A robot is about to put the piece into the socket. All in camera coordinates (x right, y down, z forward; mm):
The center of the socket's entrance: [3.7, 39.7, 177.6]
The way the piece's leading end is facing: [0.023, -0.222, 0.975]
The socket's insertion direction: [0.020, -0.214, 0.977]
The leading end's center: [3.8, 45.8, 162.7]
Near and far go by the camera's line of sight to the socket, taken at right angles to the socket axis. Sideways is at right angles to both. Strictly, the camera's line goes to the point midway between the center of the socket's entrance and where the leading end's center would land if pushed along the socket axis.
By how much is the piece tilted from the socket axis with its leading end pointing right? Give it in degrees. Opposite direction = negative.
0
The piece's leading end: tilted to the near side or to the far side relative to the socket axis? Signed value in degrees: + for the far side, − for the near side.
0
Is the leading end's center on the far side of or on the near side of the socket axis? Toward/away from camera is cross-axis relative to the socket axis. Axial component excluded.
Far side
